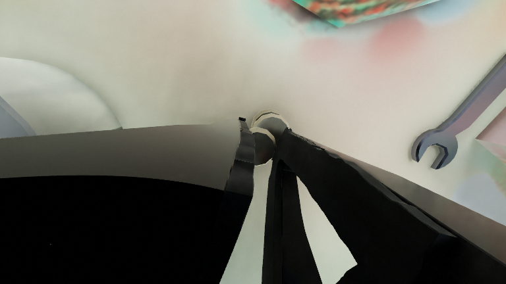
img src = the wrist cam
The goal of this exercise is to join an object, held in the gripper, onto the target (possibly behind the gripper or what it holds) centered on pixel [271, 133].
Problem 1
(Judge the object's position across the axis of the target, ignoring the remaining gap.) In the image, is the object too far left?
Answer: Yes
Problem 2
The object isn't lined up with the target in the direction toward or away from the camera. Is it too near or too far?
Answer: Too far
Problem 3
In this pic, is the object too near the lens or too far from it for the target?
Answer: Too far
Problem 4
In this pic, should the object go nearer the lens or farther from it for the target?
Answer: Nearer
